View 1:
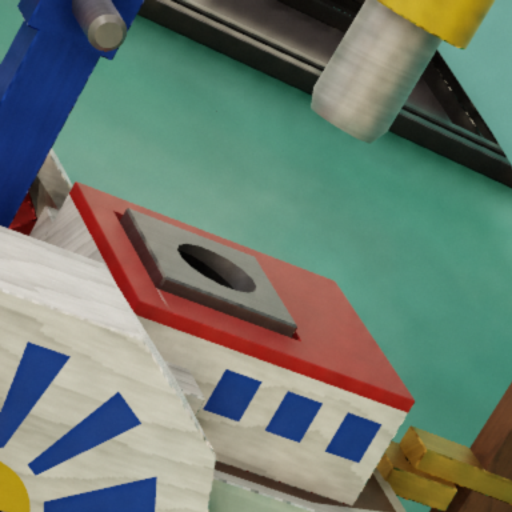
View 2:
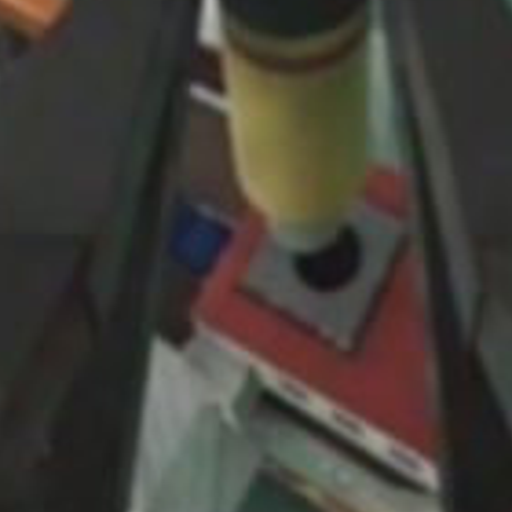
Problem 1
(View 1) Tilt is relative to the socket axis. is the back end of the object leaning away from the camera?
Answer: yes
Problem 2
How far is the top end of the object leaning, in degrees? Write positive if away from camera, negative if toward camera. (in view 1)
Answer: +7°
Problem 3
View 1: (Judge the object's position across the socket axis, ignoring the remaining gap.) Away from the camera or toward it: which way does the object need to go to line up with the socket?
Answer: away
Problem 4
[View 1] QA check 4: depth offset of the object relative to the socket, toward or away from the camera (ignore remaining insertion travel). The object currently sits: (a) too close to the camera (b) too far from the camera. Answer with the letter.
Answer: a
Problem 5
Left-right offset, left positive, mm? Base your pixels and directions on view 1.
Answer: -6 mm
